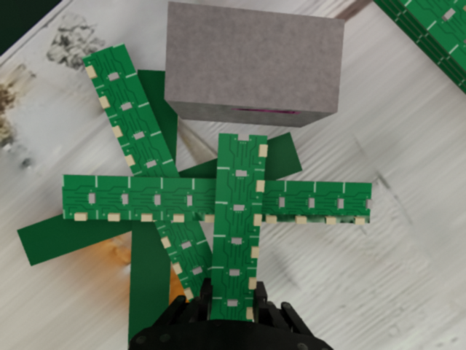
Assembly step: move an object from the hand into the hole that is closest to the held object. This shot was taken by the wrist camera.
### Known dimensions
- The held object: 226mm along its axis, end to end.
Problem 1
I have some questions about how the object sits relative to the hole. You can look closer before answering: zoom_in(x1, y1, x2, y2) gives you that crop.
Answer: zoom_in(170, 50, 420, 300)
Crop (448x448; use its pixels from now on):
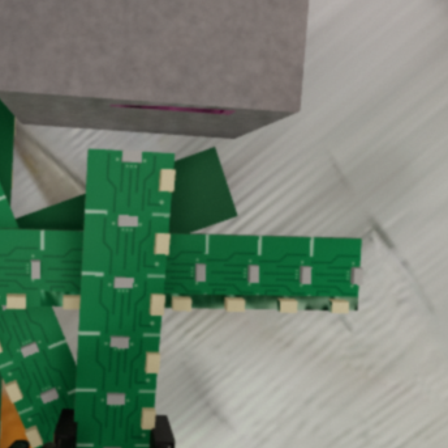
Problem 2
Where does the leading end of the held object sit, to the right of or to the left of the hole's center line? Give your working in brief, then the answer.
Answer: Leading end at [131, 150], hole at [172, 108]
Gap along the axis ≈ 11.5 mm
Pushed straight in, it lands at [133, 116]
Its miss has a component of 37.9 px to the left
Scale that way ≈ 3.05 px/mm
Offset = 37.9 / 3.05 = 12.4 mm
=> Left
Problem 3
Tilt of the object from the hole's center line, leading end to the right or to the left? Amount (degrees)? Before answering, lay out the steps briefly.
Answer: Leading end at [131, 150]
50 mm back along its center line: [123, 289]
If it were straight, that would be at [123, 292]
The difference has a component of 1.0 px to the left
At about 2.77 px/mm, that's 1.0 / 2.77 = 0.4 mm
Its tail end leans asin(0.4 / 50) = 0° that way
=> 0 deg
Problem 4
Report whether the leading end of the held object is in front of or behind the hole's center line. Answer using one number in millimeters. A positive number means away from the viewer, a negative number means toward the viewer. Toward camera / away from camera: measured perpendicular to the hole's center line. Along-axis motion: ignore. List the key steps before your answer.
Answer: Leading end at [131, 150], hole at [172, 108]
Gap along the axis ≈ 11.5 mm
Pushed straight in, it lands at [133, 116]
Its miss has a component of 10.0 px away from the viewer
Scale that way ≈ 0.68 px/mm
Offset = 10.0 / 0.68 = 14.7 mm
=> 14.7
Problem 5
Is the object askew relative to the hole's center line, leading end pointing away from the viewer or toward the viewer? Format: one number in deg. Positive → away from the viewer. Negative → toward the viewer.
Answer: -4
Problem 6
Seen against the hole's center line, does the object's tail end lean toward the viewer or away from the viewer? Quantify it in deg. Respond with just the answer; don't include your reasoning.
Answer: 4 deg away
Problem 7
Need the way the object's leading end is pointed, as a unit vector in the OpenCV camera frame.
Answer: [0.06, -0.99, -0.13]
